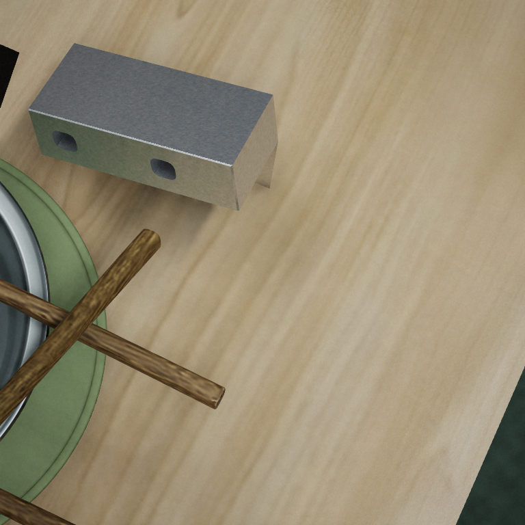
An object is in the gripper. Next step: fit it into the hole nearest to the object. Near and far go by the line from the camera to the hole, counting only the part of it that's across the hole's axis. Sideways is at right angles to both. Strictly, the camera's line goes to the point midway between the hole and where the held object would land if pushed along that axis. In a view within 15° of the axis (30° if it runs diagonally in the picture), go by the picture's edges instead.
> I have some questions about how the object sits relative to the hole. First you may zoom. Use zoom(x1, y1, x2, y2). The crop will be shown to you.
zoom(70, 120, 300, 350)
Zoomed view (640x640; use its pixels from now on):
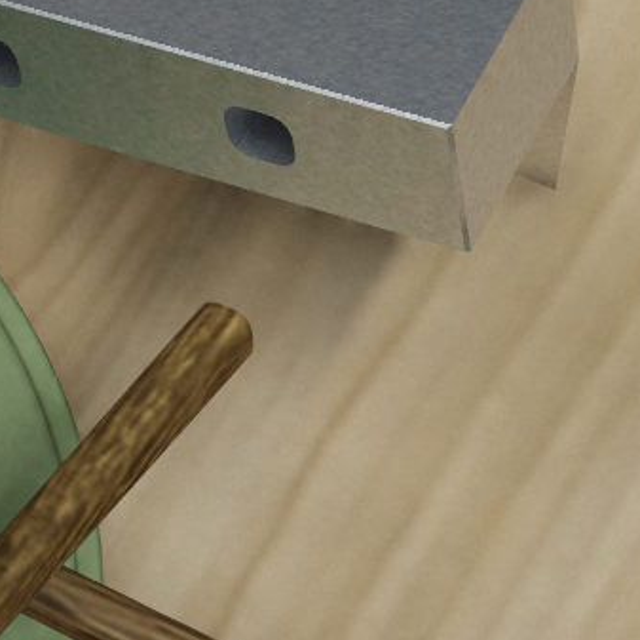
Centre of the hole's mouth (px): (259, 136)
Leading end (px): (230, 325)
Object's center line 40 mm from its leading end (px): (32, 547)
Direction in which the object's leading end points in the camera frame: [0.51, -0.63, 0.58]
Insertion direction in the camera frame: [0.40, -0.75, 0.53]
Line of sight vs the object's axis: 56.6 deg
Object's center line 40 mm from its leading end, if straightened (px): (74, 587)
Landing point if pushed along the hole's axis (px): (323, 167)
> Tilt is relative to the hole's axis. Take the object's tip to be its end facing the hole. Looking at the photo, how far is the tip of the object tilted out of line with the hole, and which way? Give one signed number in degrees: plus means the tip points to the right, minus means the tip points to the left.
9.2°
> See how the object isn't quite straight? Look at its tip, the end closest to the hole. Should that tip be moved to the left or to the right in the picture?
Left
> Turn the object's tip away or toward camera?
toward
